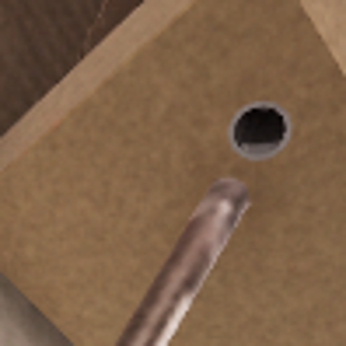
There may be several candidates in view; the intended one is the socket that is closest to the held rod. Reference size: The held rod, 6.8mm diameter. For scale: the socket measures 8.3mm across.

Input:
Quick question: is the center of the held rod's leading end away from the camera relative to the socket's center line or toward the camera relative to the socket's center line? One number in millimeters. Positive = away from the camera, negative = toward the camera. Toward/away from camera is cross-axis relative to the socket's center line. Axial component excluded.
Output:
-3.6
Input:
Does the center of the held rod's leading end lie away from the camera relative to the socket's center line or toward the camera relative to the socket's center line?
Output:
toward
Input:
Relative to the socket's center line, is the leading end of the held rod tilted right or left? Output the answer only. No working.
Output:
right
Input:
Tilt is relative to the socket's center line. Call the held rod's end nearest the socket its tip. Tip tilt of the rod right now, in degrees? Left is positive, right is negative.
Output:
-7°
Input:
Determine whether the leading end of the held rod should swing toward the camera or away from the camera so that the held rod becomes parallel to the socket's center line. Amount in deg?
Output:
away, 3°
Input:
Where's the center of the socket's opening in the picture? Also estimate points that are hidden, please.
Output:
(259, 131)
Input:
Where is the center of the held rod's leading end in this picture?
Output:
(228, 196)
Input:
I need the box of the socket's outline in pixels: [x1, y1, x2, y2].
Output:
[233, 106, 285, 154]
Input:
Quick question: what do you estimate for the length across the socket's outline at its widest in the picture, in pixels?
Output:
54 px
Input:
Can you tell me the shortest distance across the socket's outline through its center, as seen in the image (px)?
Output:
46 px
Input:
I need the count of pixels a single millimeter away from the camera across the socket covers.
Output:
6.1
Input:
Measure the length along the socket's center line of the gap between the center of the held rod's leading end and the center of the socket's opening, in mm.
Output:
20.0 mm
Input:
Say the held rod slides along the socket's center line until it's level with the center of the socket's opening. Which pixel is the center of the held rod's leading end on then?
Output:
(264, 109)
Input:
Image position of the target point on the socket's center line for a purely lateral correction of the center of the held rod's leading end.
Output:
(224, 217)
